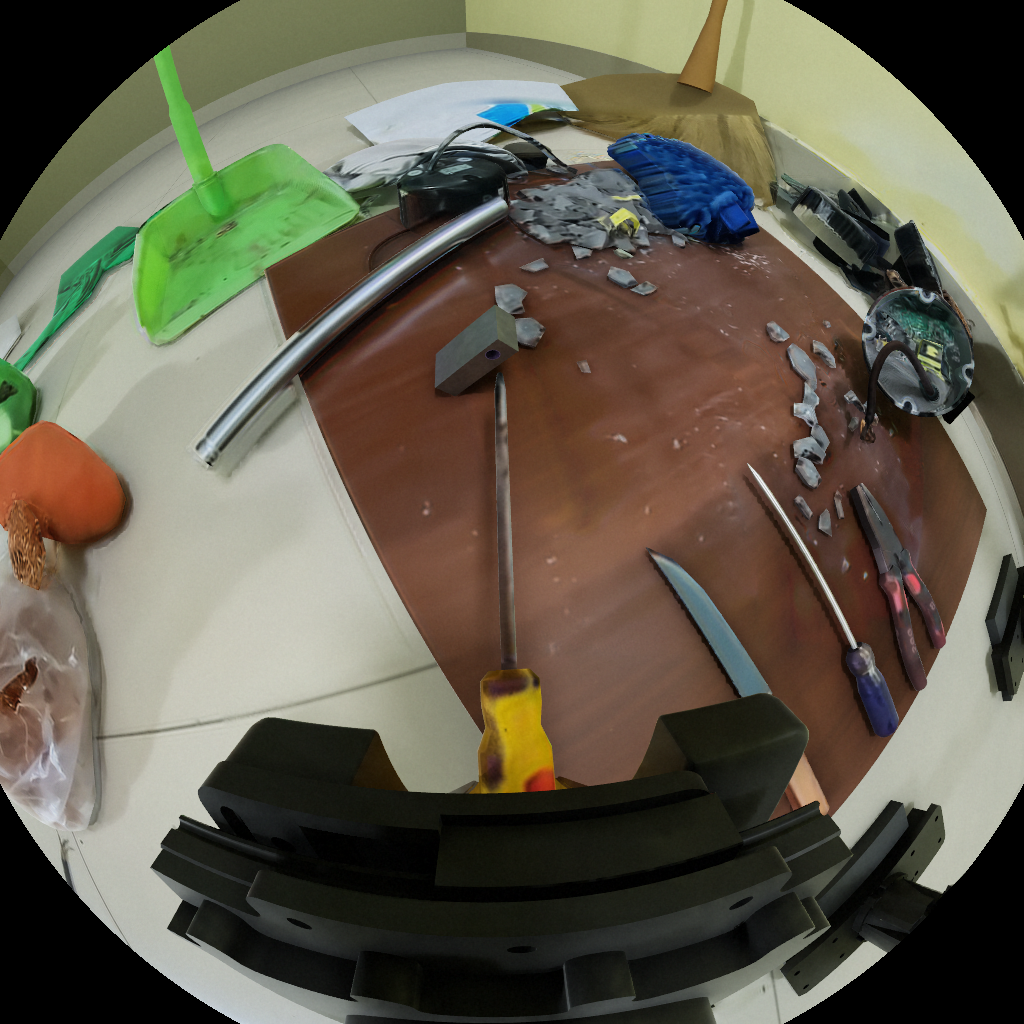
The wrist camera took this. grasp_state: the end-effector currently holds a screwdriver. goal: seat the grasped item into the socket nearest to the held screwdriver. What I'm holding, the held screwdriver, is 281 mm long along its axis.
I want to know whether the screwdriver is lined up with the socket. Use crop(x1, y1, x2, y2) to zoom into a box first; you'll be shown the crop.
crop(440, 310, 560, 430)
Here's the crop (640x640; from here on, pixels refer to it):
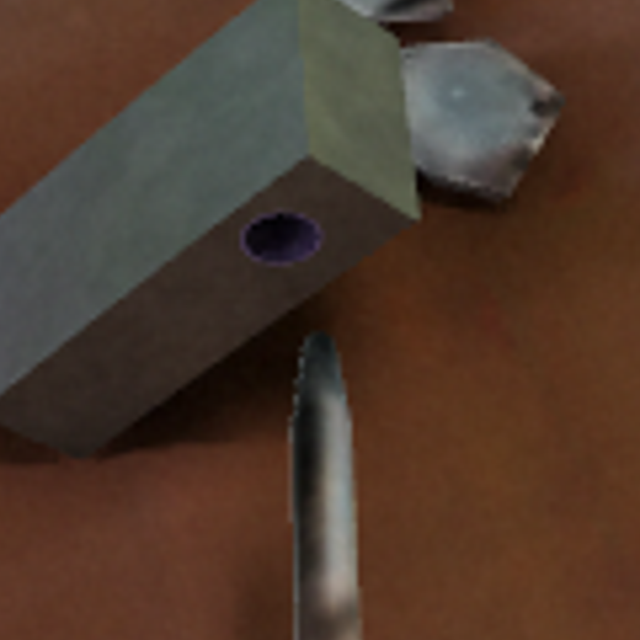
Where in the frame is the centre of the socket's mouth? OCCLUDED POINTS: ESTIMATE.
x=281, y=238
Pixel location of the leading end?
x=318, y=342
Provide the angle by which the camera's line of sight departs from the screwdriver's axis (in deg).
46
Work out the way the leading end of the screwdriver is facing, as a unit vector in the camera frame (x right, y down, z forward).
[-0.06, -0.91, 0.41]
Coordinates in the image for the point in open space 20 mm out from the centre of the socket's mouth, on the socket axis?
x=290, y=381
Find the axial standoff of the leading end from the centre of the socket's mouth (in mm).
17.5
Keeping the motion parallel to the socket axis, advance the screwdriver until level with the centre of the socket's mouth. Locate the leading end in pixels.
x=309, y=218
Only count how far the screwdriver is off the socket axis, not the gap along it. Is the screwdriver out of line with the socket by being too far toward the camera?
Yes
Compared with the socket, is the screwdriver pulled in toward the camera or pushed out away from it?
Pulled in
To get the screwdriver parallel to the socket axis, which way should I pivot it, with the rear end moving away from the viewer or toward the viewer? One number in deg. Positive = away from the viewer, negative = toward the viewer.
5
